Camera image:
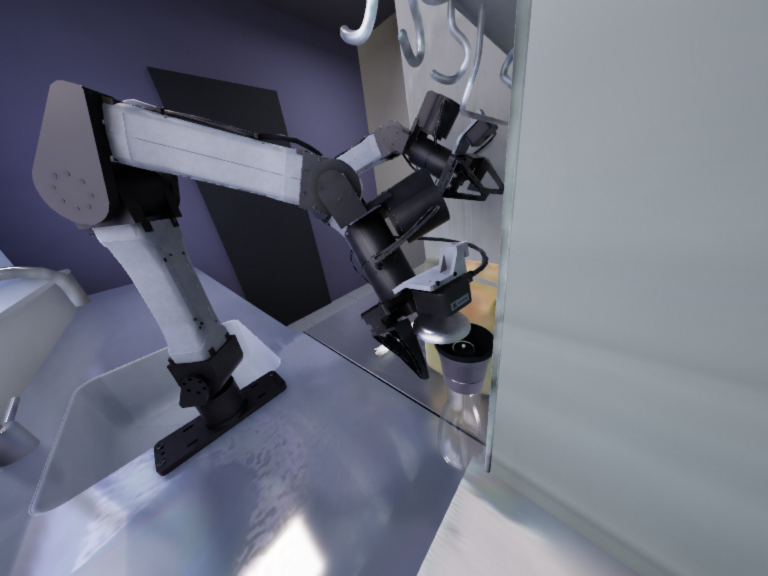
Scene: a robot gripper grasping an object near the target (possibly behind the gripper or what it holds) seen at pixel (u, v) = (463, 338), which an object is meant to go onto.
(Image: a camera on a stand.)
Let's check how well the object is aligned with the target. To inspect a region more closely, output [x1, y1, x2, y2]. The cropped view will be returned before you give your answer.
[370, 250, 530, 410]
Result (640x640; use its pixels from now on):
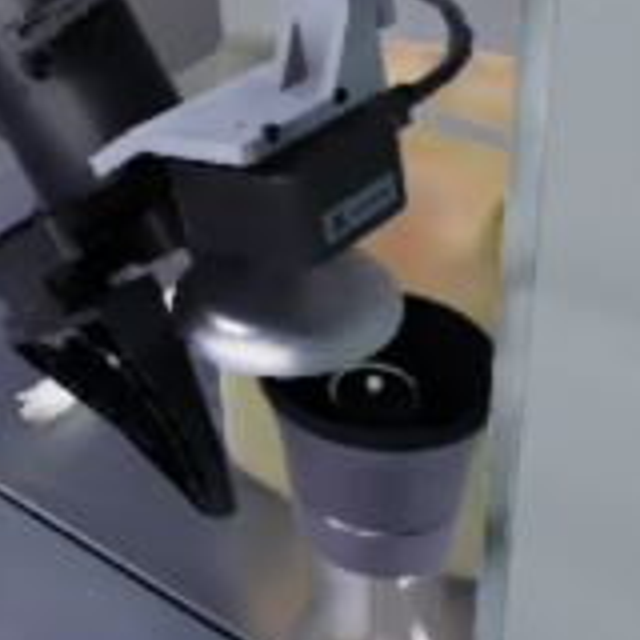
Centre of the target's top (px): (374, 352)
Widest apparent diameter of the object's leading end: 233 px
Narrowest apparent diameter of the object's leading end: 133 px
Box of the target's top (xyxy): [255, 287, 506, 435]
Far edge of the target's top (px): (368, 286)
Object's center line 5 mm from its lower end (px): (282, 288)
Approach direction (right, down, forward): [0.13, 0.91, 0.40]
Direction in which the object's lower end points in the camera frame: [0.16, 0.90, 0.41]
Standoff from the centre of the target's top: 3.7 mm
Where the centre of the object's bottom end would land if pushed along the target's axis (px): (283, 314)
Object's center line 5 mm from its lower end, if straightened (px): (282, 288)
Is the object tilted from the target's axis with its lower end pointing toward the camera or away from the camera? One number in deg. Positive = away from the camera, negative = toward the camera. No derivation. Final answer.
1
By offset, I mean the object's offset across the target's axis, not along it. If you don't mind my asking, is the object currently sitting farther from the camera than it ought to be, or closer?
farther
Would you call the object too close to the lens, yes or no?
No
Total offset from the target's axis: 28.2 mm
